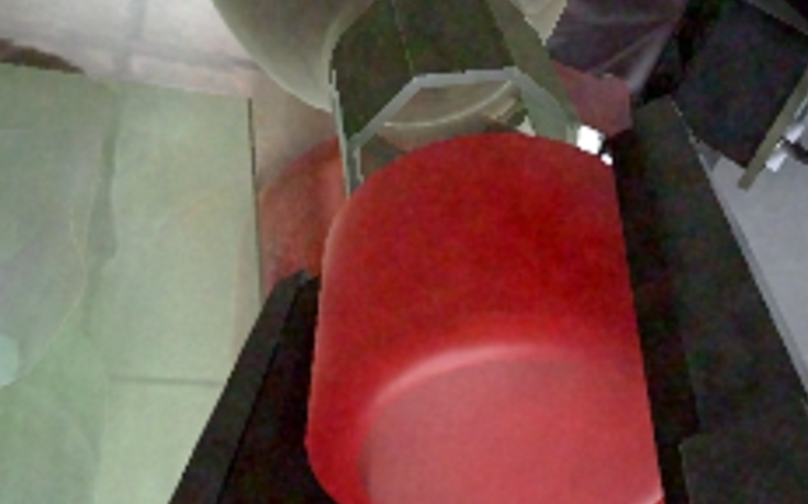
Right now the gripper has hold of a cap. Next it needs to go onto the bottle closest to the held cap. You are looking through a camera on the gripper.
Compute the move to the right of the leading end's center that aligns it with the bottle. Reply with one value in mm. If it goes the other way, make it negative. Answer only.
0.0
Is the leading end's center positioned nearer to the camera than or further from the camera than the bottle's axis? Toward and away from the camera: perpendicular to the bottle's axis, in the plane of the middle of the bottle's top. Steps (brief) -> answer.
Leading end at [491, 251], bottle at [465, 171]
Gap along the axis ≈ 11.1 mm
Pushed straight on, it lands at [469, 183]
Its miss has a component of 11.6 px further from the camera
Scale that way ≈ 7.56 px/mm
Offset = 11.6 / 7.56 = 1.5 mm
Final answer: Further
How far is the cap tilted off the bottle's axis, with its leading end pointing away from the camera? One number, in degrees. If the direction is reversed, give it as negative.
-1
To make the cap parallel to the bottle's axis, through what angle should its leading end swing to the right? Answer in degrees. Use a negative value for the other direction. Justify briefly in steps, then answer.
Leading end at [491, 251]
20 mm back along its center line: [508, 428]
If it were straight, that would be at [543, 416]
The difference has a component of 37.6 px to the left
At about 12.67 px/mm, that's 37.6 / 12.67 = 3.0 mm
Its rear end leans asin(3.0 / 20) = 9° that way, so its leading end points to the right
Final answer: -9
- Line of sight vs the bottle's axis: 38°
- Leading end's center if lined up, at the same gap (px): [487, 240]
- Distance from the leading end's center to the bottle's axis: 1.5 mm
